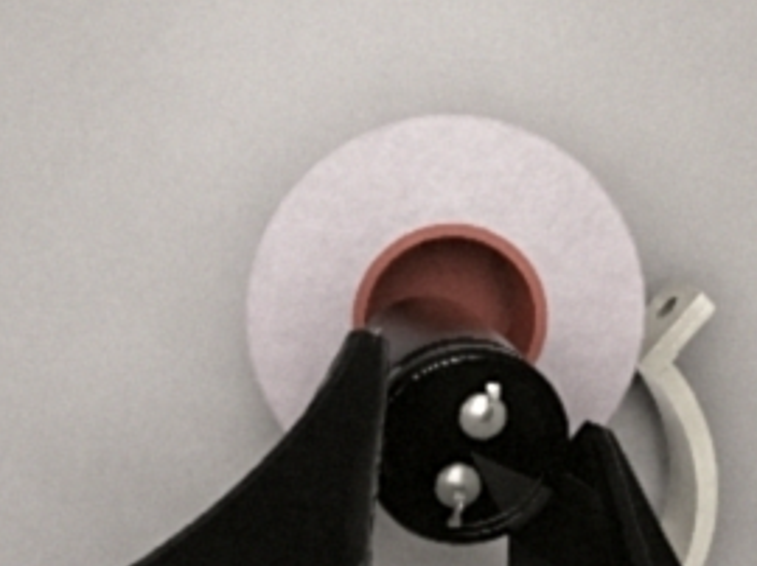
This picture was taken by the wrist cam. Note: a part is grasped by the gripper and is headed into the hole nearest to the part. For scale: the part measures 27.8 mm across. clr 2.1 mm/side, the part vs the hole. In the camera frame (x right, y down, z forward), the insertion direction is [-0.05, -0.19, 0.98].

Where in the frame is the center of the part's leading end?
(423, 371)
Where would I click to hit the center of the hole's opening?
(451, 321)
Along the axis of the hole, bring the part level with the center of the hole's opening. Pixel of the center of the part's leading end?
(421, 362)
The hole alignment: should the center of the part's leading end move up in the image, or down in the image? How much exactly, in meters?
Up, 0.0077 m
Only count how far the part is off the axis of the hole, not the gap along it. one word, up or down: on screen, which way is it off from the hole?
down
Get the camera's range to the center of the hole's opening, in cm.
16.0 cm
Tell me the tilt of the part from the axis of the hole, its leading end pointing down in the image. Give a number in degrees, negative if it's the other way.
1.1
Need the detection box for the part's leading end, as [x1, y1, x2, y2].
[346, 294, 499, 444]
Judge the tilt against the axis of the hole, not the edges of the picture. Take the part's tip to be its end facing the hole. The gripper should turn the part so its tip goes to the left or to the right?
So the tip goes to the right.
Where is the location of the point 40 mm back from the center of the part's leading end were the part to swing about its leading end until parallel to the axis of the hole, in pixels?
(446, 449)
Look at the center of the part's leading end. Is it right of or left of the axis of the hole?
Left
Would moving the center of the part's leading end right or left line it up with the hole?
Right
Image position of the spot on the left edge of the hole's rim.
(364, 322)
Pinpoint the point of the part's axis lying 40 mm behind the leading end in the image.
(465, 443)
